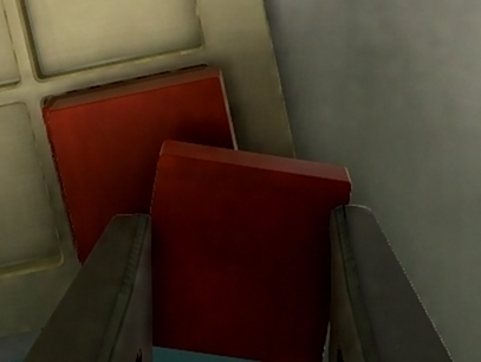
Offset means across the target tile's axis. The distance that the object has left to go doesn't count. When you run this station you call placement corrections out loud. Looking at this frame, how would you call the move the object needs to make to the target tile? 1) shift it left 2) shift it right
1

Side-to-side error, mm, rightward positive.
13.6 mm

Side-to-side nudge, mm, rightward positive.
-13.6 mm

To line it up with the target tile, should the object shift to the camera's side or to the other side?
the camera's side

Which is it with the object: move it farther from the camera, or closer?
Move it closer to the camera, 4.5 mm.

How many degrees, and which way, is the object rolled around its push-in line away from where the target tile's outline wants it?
21° clockwise.

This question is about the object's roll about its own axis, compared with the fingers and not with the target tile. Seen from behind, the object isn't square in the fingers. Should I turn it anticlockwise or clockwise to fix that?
anticlockwise

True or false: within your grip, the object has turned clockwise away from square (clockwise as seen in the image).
True
